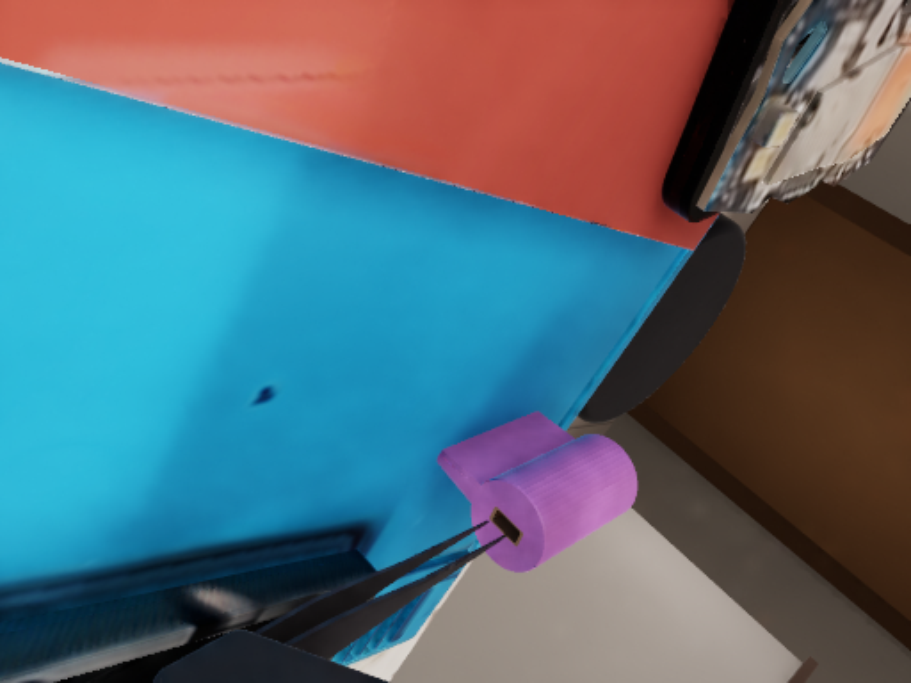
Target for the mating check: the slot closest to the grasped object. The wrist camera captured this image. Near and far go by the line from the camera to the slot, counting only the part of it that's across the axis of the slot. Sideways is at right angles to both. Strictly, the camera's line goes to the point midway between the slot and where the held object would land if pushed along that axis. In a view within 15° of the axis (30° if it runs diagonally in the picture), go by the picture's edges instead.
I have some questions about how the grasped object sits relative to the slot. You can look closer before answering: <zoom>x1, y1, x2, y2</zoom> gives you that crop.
<zoom>380, 450, 560, 630</zoom>
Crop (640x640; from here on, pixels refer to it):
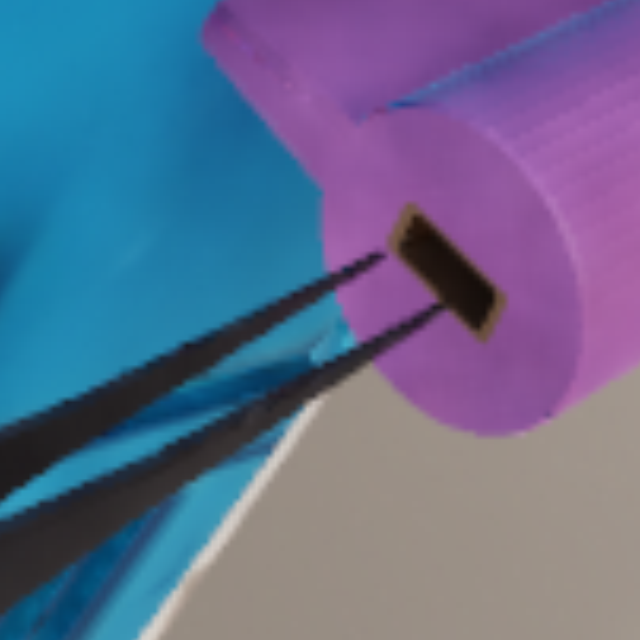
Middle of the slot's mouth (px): (446, 272)
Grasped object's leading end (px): (412, 280)
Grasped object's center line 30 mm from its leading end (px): (50, 491)
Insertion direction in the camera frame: [0.69, -0.19, 0.70]
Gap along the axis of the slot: 3.1 mm
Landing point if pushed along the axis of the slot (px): (447, 261)
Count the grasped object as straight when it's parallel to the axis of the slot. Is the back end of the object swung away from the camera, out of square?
No
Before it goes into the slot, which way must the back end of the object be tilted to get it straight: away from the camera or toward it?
The back end must be tilted 5° away from the camera.
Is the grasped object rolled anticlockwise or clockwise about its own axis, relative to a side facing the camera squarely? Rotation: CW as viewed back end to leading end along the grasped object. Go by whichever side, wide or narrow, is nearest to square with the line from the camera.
Anticlockwise
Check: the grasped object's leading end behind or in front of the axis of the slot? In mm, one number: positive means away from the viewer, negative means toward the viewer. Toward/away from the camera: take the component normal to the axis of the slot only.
-0.5
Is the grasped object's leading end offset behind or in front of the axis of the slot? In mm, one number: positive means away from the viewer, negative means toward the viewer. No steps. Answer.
-0.5
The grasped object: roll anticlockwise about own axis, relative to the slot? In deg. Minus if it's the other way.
+6
